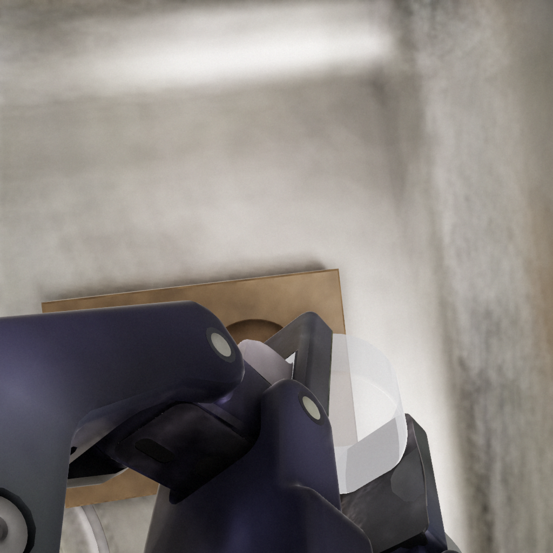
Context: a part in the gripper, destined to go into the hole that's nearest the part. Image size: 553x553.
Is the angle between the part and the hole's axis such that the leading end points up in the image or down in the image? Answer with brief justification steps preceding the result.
Leading end at x=334, y=392
10 mm back along its center line: x=334, y=415
If it were straight, that would be at x=344, y=400
The difference has a component of 15.8 px down in the image
At about 4.65 px/mm, that's 15.8 / 4.65 = 3.4 mm
Its rear end leans asin(3.4 / 10) = 20° that way, so its leading end points up in the image
So: Up
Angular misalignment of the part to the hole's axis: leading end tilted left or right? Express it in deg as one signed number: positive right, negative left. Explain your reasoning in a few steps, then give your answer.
Leading end at x=334, y=392
10 mm back along its center line: x=334, y=415
If it were straight, that would be at x=344, y=400
The difference has a component of 9.4 px left
At about 4.56 px/mm, that's 9.4 / 4.56 = 2.1 mm
Its rear end leans asin(2.1 / 10) = 12° that way, so its leading end points right
So: 12
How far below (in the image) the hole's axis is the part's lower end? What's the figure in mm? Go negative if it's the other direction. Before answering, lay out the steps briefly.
Leading end at x=334, y=392, hole at x=254, y=374
Gap along the axis ≈ 32.4 mm
Pushed straight in, it lands at x=309, y=371
Its miss has a component of 2.2 px up in the image
Scale that way ≈ 3.58 px/mm
Offset = 2.2 / 3.58 = 0.6 mm
So: -0.6
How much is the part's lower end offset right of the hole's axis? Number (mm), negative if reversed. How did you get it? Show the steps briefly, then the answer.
Leading end at x=334, y=392, hole at x=254, y=374
Gap along the axis ≈ 32.4 mm
Pushed straight in, it lands at x=309, y=371
Its miss has a component of 54.9 px right
Scale that way ≈ 3.54 px/mm
Offset = 54.9 / 3.54 = 15.5 mm
So: 15.5
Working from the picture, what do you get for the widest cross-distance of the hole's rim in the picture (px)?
112
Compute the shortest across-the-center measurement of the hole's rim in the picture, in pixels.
109
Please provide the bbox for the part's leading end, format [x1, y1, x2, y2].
[270, 333, 399, 446]
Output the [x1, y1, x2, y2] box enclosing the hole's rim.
[198, 318, 309, 430]
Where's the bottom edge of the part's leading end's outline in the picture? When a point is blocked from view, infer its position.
x=334, y=446
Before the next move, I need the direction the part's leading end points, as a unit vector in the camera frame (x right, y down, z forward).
[0.09, -0.34, 0.94]
